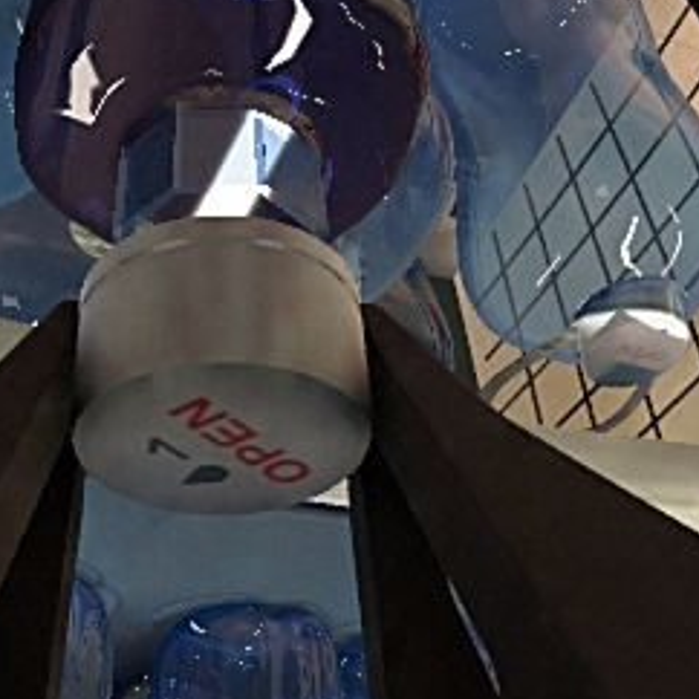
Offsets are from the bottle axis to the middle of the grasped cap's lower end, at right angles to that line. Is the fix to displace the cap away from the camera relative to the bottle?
No
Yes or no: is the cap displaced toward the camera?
No
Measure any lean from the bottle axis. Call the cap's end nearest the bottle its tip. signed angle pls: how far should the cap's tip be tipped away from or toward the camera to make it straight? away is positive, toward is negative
+2°
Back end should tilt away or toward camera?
toward
